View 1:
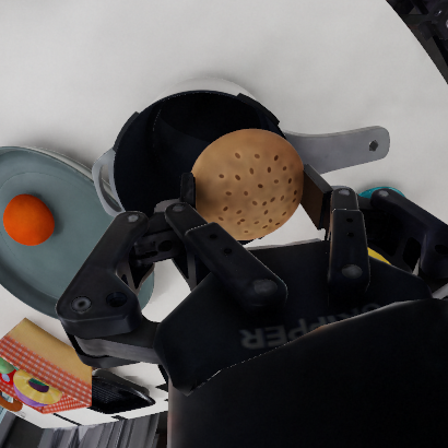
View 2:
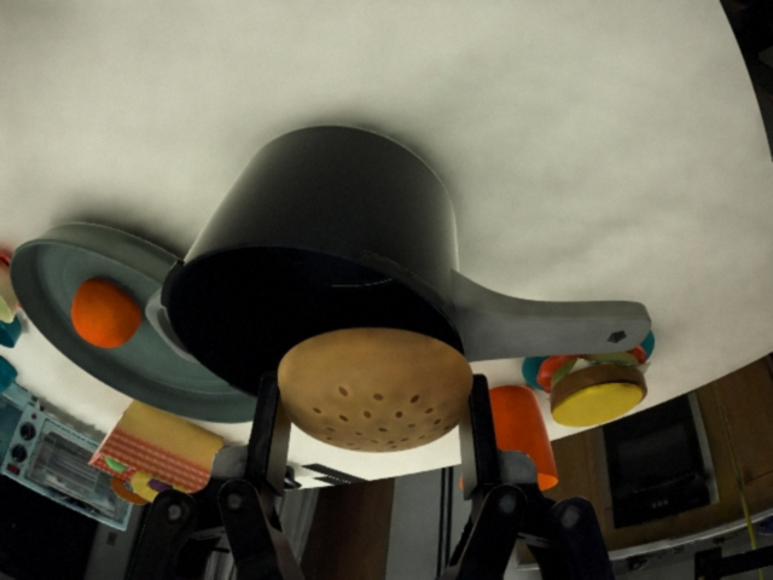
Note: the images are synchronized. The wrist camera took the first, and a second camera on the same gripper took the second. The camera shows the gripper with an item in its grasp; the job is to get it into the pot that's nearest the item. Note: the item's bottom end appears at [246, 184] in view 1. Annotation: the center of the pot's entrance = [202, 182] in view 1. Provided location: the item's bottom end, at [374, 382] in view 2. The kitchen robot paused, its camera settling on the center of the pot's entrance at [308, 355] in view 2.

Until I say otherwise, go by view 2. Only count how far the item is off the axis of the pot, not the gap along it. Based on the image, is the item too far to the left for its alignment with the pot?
No
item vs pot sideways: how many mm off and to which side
25.1 mm, right
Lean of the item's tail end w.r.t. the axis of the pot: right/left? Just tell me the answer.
right
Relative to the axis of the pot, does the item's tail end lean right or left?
right
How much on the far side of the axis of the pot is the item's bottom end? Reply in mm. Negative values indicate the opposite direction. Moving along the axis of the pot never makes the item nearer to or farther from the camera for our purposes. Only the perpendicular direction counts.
-7.5
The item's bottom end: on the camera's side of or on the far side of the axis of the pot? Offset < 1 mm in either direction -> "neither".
camera's side
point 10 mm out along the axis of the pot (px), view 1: [201, 190]
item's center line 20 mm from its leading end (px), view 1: [252, 202]
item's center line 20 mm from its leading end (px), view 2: [371, 436]
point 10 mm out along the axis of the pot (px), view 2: [303, 378]
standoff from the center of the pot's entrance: 9.6 mm
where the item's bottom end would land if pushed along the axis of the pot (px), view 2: [378, 358]
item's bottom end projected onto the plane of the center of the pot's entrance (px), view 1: [245, 177]
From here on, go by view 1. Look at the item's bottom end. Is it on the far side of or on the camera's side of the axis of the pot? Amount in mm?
camera's side, 2.5 mm
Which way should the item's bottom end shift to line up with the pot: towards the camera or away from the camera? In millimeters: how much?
away, 2.5 mm
